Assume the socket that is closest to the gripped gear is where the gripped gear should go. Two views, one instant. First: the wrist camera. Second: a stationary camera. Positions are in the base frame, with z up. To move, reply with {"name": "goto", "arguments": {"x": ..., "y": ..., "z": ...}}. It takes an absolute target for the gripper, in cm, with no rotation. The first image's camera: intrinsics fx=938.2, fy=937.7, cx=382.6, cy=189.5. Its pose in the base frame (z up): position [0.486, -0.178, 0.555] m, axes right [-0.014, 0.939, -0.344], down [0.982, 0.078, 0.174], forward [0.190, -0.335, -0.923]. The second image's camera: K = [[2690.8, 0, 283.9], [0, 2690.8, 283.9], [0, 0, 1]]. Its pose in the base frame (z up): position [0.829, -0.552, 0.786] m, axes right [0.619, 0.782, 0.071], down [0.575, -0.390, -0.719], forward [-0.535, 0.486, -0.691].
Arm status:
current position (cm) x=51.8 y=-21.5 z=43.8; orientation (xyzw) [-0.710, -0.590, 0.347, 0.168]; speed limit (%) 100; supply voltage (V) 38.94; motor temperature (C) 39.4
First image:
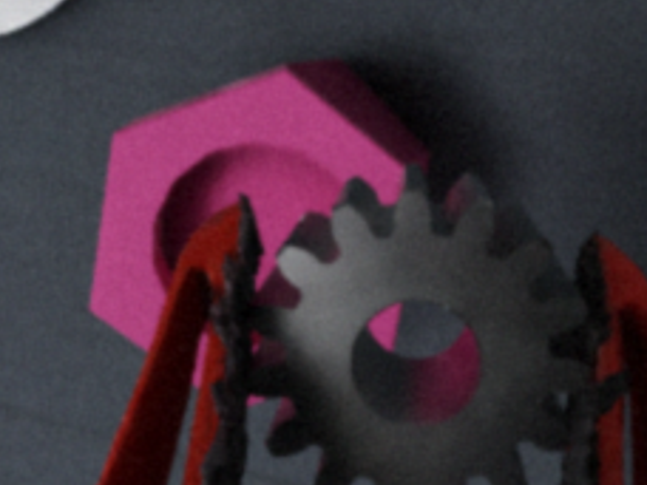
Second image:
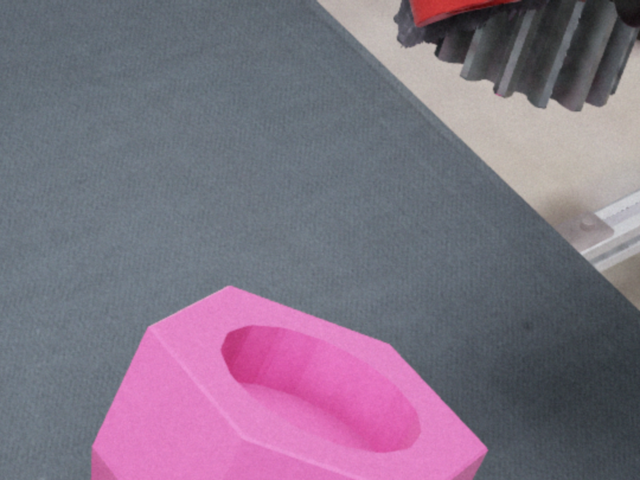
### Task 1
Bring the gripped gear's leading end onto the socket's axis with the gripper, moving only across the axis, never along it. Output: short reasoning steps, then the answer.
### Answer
Now at x=51.8 y=-21.5 z=43.8
Move by x=0.8 y=-2.1 z=1.1
x: 51.8 + 0.8 = 52.6
y: -21.5 - 2.1 = -23.6
z: 43.8 + 1.1 = 44.9
Answer: {"name": "goto", "arguments": {"x": 52.6, "y": -23.6, "z": 44.9}}

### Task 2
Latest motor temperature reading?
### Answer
39.4 C
